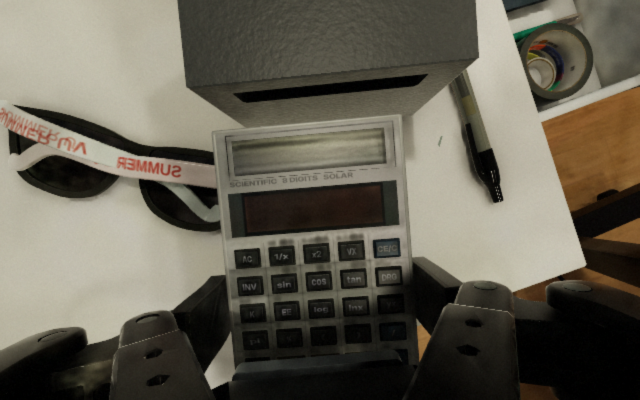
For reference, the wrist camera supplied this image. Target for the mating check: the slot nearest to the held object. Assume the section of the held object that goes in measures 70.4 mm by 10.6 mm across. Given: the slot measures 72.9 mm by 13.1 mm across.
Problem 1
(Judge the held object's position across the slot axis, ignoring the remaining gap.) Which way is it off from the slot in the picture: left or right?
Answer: Left
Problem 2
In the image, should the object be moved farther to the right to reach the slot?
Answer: Yes
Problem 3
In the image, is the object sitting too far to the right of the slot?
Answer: No
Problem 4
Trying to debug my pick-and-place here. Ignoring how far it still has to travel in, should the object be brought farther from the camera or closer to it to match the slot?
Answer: Farther
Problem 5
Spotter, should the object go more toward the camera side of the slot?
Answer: No
